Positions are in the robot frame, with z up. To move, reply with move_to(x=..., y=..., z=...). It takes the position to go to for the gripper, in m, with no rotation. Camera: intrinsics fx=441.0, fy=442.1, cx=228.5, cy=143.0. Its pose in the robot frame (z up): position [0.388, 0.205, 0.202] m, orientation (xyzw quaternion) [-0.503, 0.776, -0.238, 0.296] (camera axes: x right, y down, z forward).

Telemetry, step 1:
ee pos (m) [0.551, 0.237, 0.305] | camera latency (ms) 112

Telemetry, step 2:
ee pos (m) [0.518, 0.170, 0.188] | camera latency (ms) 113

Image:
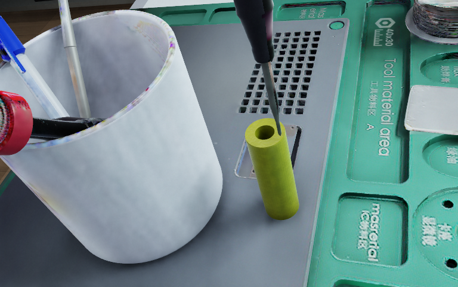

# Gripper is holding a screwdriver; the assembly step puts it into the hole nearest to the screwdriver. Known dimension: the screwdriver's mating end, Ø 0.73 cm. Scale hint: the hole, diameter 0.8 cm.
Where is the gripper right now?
[0.518, 0.170, 0.188]

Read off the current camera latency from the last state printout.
113 ms

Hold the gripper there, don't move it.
move_to(x=0.518, y=0.170, z=0.188)

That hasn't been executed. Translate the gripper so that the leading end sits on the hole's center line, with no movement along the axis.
move_to(x=0.524, y=0.174, z=0.188)
